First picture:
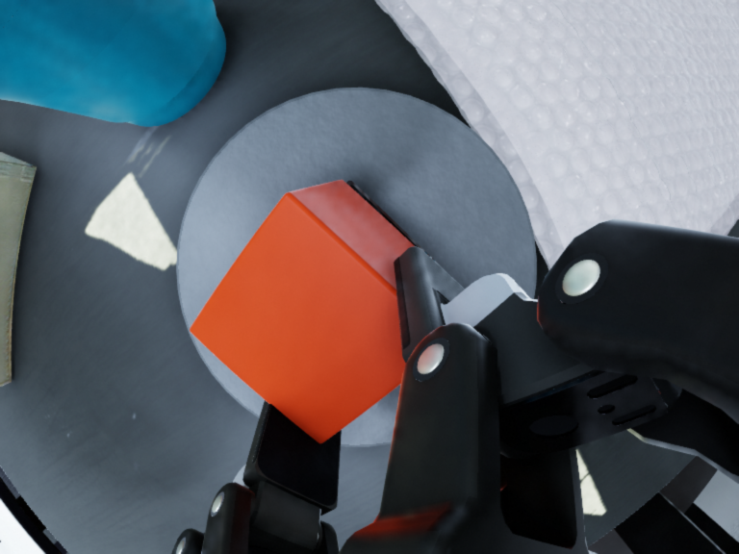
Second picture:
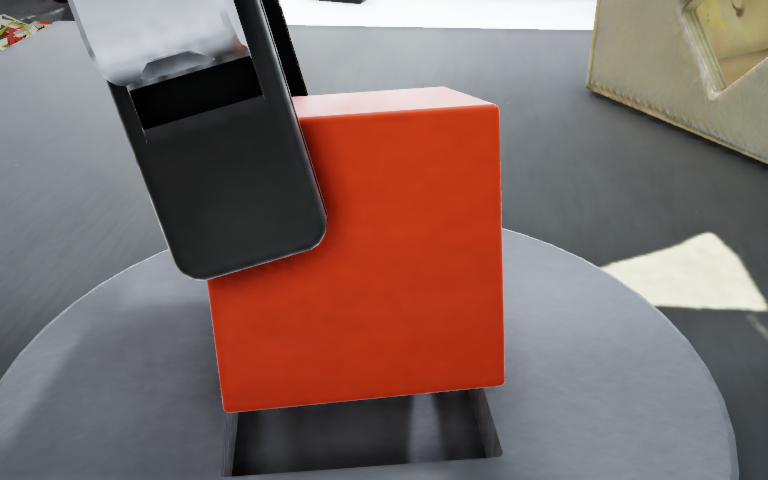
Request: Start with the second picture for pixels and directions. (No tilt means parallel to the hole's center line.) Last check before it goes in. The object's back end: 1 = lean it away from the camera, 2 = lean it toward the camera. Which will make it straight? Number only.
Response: 2
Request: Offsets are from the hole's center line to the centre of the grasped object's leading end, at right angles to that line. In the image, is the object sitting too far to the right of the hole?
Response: Yes
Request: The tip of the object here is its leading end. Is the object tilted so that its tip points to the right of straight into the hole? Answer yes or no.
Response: yes
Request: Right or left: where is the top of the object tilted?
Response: left
